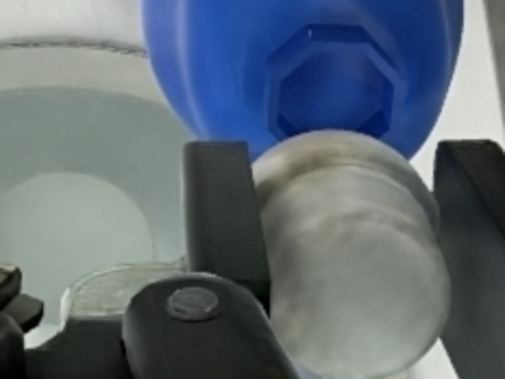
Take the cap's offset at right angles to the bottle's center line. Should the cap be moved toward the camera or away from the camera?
toward the camera

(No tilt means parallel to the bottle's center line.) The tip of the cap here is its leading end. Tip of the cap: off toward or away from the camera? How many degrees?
Away, 7°

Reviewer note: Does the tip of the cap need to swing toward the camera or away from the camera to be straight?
The tip needs to swing 7° toward the camera.

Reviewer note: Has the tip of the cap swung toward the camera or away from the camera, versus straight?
The tip has swung 7° away from the camera.

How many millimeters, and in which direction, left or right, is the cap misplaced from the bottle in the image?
5.6 mm, left

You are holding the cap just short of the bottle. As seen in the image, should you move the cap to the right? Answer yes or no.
Yes

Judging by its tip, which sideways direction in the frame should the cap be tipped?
Right

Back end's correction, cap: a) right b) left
b

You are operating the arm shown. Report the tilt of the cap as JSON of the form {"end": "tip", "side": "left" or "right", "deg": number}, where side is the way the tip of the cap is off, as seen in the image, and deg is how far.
{"end": "tip", "side": "left", "deg": 3}
